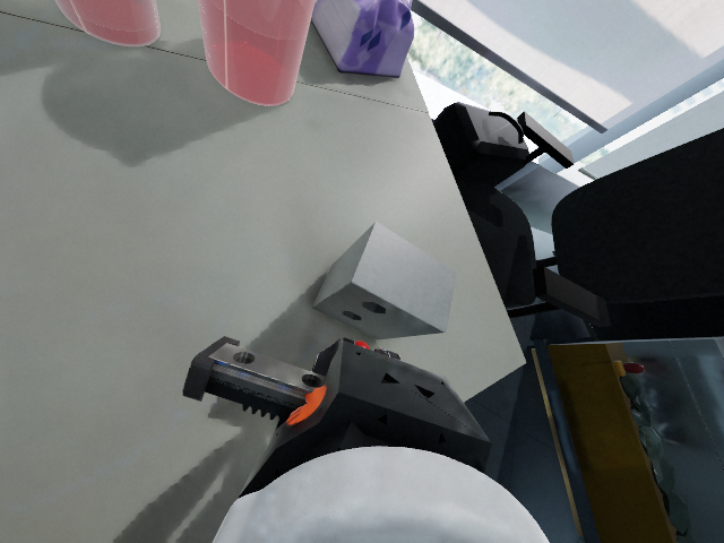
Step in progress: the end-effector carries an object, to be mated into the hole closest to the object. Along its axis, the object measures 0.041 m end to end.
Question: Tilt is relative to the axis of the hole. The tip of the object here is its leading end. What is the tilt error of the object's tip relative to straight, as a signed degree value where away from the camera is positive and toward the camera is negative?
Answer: +5°
